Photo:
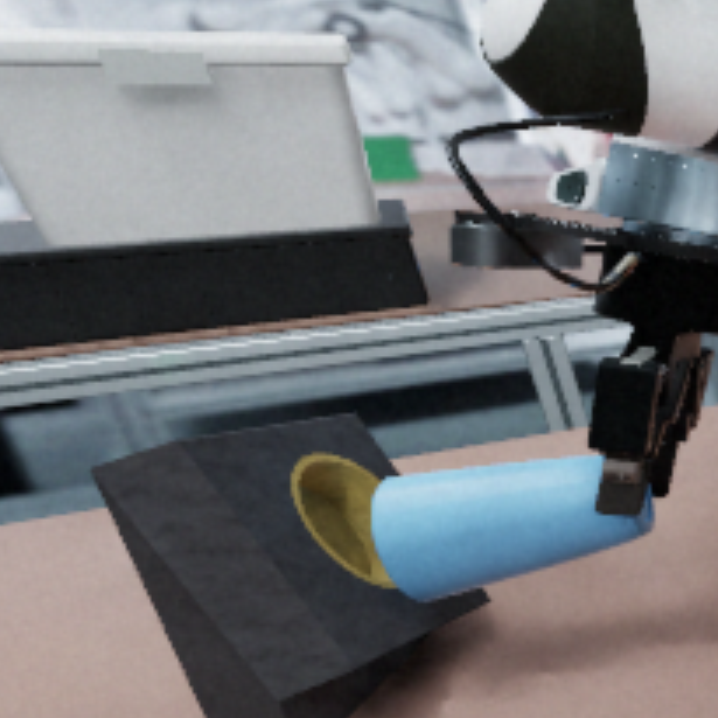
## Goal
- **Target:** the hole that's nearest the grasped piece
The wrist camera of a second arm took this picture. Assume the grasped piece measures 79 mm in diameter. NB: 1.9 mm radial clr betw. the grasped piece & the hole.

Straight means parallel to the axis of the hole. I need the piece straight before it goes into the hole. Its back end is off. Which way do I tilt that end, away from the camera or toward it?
Toward the camera.

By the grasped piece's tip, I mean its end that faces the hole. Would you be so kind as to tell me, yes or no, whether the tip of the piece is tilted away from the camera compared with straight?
No

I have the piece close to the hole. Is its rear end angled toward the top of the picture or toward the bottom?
Bottom

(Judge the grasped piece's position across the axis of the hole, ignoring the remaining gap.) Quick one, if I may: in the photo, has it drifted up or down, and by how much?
Down, 19.8 mm

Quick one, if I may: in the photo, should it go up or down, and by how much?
Up, 19.8 mm
